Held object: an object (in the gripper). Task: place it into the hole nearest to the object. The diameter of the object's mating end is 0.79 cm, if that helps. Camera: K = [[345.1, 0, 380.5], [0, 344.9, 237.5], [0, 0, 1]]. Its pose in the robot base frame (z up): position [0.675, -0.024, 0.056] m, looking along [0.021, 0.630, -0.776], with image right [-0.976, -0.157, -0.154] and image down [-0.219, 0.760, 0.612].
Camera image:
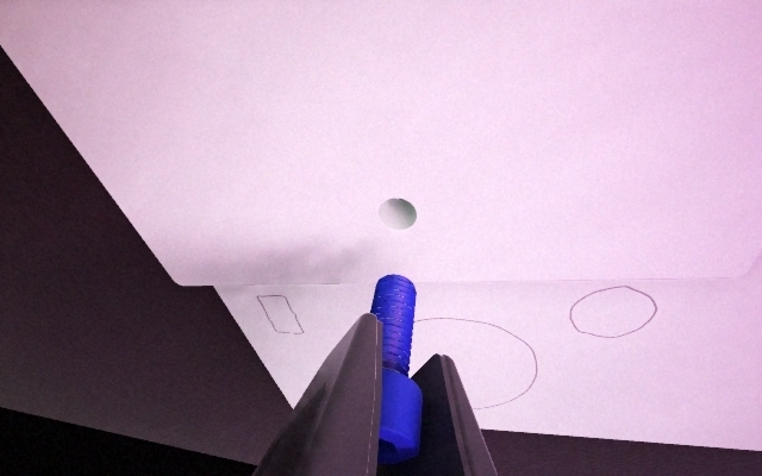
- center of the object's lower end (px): (396, 289)
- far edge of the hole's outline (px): (394, 229)
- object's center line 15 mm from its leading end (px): (385, 358)
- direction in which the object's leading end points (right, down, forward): [0.15, -0.63, 0.77]
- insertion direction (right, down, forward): [0.15, -0.61, 0.78]
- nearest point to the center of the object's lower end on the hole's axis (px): (384, 276)
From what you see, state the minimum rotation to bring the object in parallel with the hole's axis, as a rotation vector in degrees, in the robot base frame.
[1, 0, 0]
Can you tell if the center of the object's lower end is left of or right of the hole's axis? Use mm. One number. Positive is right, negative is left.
2.6
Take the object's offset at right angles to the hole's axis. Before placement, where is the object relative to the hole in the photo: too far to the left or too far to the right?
It's too far to the right.
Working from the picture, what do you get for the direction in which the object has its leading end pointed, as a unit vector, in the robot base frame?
[0.01, -0.02, -1.00]
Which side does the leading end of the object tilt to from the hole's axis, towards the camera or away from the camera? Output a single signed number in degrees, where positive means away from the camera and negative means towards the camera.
-1.0
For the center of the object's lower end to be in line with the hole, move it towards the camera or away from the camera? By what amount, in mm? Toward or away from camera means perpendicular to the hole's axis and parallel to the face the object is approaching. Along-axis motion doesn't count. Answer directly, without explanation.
towards, 2.8 mm
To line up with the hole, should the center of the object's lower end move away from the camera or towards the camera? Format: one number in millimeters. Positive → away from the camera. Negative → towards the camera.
-2.8
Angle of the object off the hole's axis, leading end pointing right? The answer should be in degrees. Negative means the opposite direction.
-0.4
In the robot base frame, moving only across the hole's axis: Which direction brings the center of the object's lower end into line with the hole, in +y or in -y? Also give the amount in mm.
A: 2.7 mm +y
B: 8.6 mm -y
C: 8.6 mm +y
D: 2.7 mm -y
D
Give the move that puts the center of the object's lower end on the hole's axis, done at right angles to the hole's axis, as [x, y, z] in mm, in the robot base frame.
[2.7, -2.7, 0.0]
